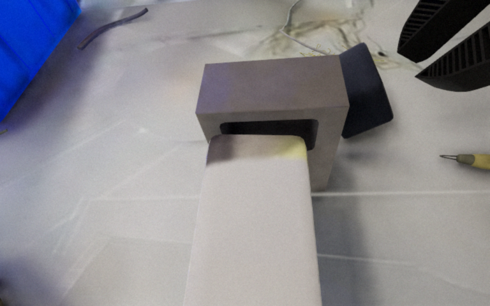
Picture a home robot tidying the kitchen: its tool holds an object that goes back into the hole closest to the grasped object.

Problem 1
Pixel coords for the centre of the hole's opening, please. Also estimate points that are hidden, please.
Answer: [268, 137]

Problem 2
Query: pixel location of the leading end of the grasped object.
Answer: [257, 146]

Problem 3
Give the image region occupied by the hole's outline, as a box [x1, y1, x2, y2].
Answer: [217, 118, 319, 152]

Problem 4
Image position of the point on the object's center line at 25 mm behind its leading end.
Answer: [256, 181]

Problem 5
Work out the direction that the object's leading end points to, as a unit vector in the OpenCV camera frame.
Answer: [0.04, -0.83, 0.55]

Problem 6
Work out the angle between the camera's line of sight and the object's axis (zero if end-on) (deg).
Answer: 55.0

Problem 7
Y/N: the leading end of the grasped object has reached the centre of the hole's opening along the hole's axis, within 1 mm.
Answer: No

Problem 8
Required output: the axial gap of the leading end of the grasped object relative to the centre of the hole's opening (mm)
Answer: 6

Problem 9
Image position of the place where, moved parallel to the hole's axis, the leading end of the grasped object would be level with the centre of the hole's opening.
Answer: [257, 140]

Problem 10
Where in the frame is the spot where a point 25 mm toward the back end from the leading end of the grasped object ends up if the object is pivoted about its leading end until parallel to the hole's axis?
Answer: [255, 181]

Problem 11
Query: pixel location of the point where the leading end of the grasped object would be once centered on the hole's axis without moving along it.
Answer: [268, 144]

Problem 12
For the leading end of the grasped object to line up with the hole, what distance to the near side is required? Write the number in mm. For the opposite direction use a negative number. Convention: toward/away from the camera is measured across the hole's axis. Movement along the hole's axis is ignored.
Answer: 3

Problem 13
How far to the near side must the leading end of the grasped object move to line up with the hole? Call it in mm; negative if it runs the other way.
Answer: 3

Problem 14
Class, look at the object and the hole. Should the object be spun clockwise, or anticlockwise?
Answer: anticlockwise

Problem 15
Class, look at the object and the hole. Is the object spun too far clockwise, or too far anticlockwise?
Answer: clockwise

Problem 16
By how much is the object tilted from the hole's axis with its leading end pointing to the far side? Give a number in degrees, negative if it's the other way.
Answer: 0.5
